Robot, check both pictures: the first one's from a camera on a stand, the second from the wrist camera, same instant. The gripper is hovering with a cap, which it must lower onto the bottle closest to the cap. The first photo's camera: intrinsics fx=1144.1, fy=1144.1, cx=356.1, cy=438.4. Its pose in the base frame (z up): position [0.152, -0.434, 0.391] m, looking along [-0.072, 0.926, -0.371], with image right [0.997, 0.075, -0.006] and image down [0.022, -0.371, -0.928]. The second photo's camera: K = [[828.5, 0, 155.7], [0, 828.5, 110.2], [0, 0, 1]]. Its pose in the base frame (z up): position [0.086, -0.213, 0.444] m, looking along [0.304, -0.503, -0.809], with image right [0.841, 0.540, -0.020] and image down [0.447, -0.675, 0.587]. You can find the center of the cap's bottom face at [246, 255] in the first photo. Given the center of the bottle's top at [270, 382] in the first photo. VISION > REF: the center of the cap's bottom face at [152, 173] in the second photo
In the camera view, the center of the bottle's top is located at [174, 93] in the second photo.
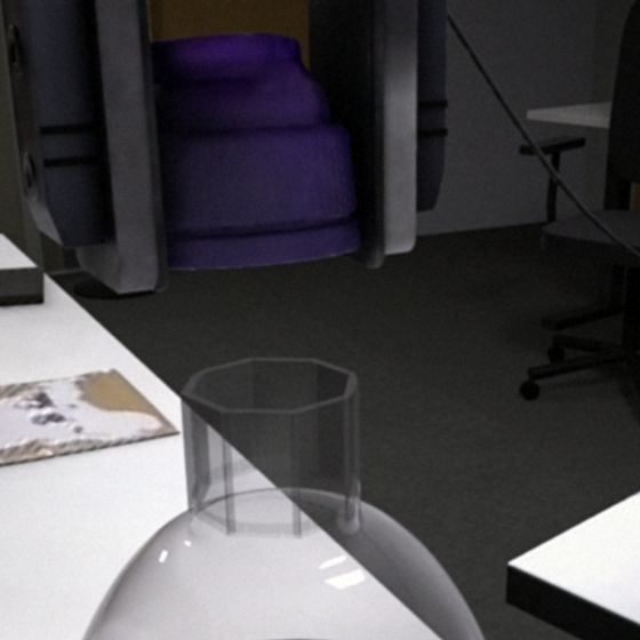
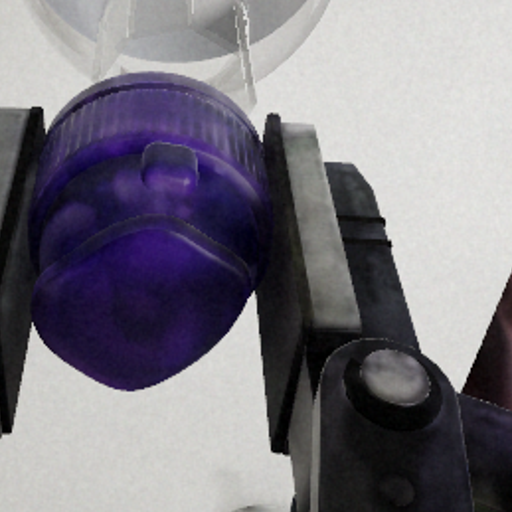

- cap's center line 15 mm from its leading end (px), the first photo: [235, 145]
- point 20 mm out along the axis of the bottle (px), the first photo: [265, 248]
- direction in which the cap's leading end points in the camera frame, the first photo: [0.07, 0.96, 0.26]
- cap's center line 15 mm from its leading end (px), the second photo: [149, 239]
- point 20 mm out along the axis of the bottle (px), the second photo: [174, 175]
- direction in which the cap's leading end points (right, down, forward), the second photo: [0.02, -0.48, 0.88]
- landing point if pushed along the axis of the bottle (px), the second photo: [155, 94]
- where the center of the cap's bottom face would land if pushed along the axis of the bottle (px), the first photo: [251, 386]
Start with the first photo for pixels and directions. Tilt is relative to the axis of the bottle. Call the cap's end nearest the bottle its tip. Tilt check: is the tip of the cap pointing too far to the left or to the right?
right
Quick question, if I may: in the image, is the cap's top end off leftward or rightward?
It is off 3° leftward.
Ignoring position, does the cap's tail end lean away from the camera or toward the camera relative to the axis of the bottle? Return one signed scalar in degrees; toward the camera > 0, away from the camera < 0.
-7
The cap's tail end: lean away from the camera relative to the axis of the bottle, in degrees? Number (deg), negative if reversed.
7
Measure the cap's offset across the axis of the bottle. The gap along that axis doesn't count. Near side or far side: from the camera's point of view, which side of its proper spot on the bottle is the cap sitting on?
Near side
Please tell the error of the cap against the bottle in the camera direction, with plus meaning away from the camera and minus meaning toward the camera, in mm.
-1.5 mm
